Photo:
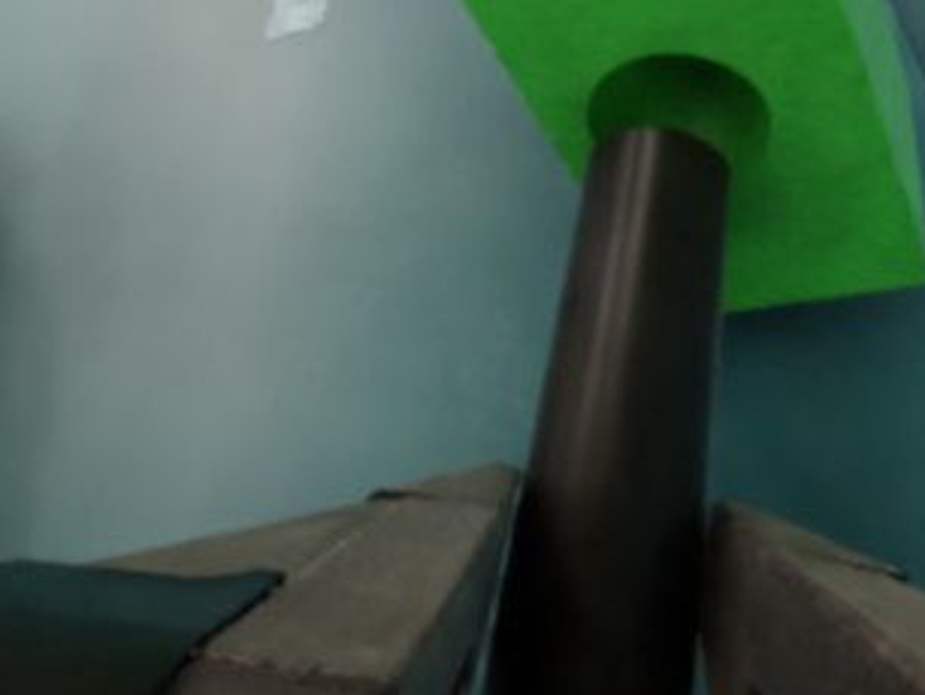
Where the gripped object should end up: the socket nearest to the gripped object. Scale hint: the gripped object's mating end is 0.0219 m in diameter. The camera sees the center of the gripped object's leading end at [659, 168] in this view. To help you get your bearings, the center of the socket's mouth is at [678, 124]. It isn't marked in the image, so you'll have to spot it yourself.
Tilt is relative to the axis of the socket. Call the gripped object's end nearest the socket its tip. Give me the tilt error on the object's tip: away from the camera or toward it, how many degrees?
Toward the camera, 8°
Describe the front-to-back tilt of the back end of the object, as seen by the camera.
Leaning away from the camera
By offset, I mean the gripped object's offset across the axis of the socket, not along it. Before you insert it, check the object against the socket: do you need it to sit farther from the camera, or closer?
Closer
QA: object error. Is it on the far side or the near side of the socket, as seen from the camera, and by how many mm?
Far side, 6.2 mm
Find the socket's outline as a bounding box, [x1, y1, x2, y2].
[586, 54, 771, 186]
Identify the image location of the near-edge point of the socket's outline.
[688, 54]
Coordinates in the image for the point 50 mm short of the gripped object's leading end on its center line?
[610, 523]
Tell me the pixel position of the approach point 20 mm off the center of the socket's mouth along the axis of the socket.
[665, 230]
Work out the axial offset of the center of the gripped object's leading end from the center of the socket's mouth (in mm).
3.6 mm
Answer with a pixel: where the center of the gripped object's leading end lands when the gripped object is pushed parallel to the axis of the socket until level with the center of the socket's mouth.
[661, 151]
